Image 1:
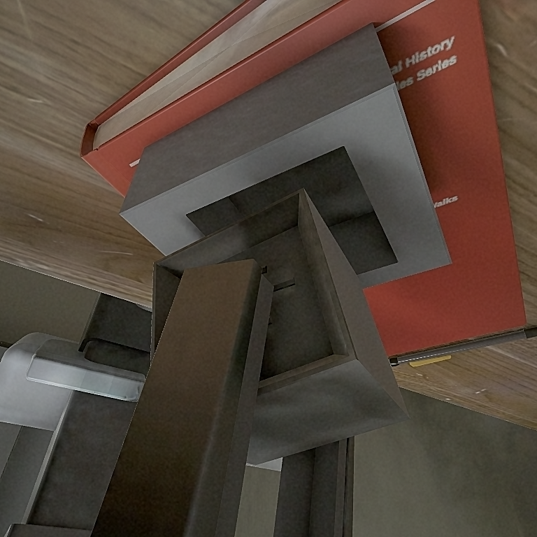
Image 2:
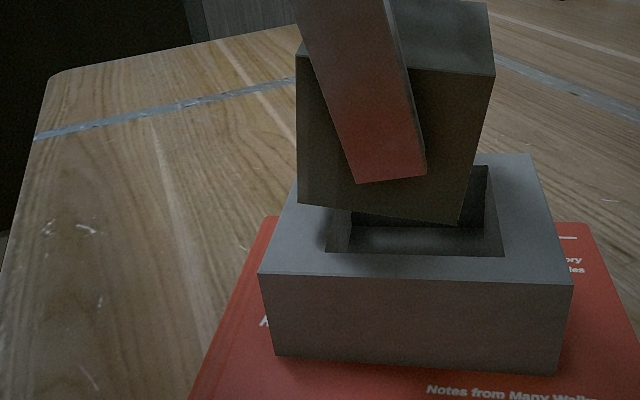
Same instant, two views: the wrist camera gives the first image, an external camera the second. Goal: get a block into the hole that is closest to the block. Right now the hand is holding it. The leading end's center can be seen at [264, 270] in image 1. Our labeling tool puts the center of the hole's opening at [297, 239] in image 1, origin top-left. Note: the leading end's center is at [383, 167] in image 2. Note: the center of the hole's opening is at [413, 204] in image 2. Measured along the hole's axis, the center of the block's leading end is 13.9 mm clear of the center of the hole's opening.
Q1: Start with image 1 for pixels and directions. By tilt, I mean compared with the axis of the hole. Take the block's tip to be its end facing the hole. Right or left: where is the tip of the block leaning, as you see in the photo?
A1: left
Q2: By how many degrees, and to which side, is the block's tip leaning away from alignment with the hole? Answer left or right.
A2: 10 degrees, left
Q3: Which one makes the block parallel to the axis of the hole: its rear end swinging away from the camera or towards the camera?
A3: towards
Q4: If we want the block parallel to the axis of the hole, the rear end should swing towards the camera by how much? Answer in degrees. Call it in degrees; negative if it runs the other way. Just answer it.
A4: 2
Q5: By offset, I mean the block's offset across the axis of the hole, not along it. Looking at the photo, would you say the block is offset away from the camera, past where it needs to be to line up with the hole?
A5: Yes
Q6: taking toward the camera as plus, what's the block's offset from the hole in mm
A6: -1 mm
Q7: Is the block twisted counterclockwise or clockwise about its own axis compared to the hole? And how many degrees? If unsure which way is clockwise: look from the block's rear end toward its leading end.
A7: clockwise, 1°
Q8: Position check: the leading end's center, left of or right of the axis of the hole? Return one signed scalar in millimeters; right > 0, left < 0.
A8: -12
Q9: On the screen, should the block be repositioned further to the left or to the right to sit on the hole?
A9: It should be repositioned further to the right.
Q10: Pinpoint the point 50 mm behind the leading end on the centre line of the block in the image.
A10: [291, 410]
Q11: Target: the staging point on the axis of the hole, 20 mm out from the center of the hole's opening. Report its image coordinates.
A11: [299, 282]
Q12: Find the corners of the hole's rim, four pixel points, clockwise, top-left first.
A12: [185, 214], [343, 145], [398, 262], [267, 301]
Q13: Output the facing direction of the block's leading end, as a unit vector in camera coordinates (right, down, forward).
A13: [-0.15, -0.77, 0.62]
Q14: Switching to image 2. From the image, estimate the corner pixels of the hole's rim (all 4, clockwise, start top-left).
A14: [346, 165], [488, 165], [505, 257], [324, 252]
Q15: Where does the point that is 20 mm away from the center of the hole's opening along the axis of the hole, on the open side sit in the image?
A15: [413, 158]
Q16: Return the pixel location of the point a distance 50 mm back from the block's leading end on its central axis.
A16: [399, 38]
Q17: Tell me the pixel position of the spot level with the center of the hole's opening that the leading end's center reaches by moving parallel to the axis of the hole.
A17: [384, 198]
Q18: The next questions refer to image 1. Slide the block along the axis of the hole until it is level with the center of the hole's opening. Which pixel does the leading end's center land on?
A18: [265, 242]
